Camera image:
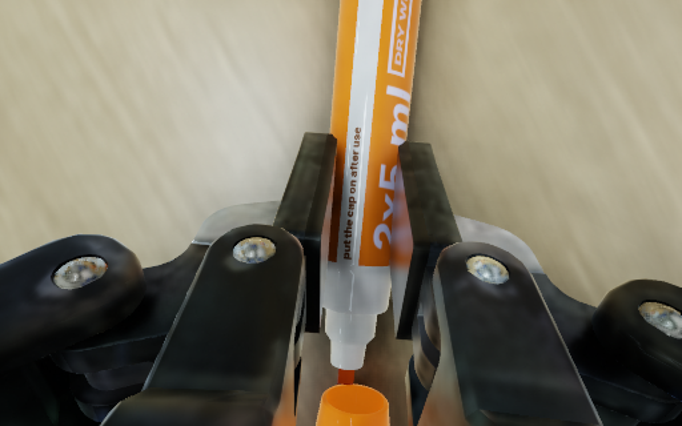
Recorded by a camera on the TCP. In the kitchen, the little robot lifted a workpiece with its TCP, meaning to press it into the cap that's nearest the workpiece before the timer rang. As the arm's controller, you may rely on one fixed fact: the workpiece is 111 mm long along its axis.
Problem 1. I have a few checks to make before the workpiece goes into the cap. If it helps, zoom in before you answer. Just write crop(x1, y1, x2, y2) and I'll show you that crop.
crop(220, 236, 410, 426)
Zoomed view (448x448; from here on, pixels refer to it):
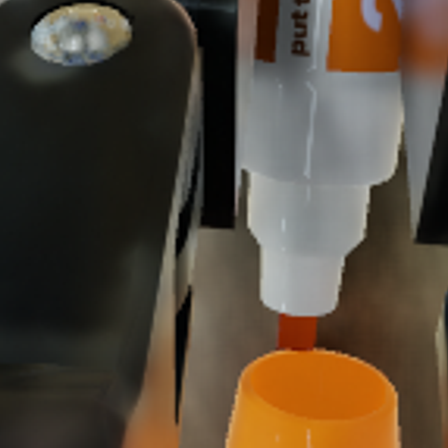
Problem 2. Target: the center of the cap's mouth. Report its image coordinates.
(318, 384)
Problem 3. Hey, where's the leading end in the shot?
(292, 357)
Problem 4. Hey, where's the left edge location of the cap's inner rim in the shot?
(251, 375)
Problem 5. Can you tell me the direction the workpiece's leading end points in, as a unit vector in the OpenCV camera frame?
[-0.09, 1.00, 0.02]
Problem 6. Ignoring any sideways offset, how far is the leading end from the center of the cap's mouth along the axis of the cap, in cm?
0.13 cm
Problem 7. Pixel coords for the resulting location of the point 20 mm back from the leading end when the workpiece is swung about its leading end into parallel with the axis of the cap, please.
(311, 153)
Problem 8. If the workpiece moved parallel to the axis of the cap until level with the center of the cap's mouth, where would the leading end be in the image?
(291, 371)
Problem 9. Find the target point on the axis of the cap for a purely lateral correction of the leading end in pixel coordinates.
(319, 370)
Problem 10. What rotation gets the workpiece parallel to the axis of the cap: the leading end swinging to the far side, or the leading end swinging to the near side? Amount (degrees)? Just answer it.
0.5° to the far side
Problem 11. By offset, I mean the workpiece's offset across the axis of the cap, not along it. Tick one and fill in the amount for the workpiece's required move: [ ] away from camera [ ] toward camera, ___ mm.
Toward camera, 1.9 mm
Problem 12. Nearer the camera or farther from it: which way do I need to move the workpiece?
Nearer the camera.
